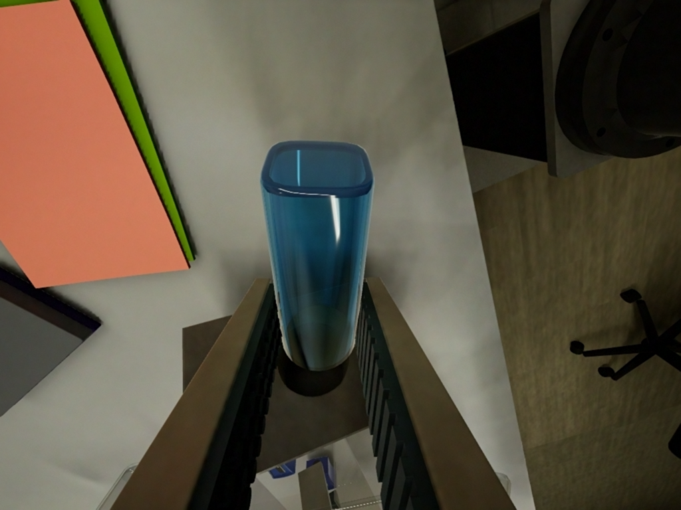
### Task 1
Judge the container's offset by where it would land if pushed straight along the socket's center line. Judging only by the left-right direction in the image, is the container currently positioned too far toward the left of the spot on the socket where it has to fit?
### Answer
No
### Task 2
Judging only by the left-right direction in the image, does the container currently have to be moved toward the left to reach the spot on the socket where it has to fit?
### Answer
Yes
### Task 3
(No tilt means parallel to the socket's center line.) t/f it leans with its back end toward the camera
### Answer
false
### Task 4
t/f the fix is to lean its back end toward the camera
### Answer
true
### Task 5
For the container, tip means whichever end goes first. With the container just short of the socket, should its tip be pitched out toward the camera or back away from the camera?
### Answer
Back away from the camera
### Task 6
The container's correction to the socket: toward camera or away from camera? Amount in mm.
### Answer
Toward camera, 3 mm.
